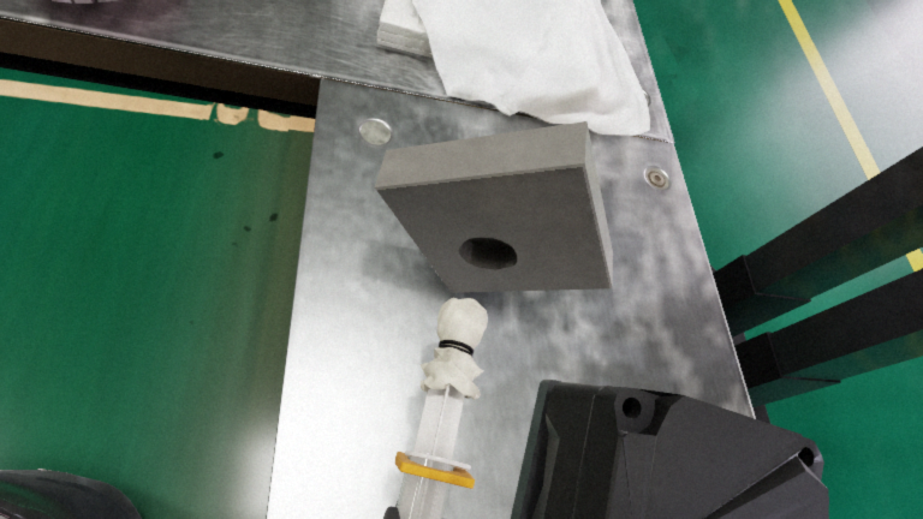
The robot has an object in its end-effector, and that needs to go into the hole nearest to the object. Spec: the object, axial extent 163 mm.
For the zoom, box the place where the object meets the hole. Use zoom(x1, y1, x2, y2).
zoom(310, 170, 640, 500)
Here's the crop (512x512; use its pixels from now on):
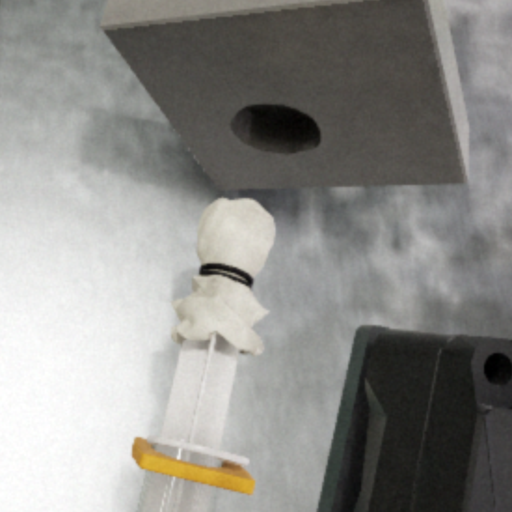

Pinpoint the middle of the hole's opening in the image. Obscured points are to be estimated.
(276, 130)

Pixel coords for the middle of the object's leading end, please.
(244, 203)

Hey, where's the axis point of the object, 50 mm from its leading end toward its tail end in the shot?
(199, 405)

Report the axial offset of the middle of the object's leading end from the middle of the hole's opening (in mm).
23.4 mm

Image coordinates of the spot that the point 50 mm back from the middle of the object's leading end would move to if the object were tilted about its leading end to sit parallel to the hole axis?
(209, 402)

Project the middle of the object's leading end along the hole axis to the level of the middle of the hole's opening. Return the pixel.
(257, 126)

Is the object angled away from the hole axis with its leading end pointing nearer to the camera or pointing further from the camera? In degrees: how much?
nearer, 7°

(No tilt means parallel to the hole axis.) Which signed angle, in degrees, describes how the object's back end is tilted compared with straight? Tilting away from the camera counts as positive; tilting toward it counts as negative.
+7°

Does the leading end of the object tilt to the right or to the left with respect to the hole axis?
right

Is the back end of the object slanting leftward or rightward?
It slants leftward.

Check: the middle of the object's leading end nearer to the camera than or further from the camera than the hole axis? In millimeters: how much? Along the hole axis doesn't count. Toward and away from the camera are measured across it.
nearer, 0.5 mm
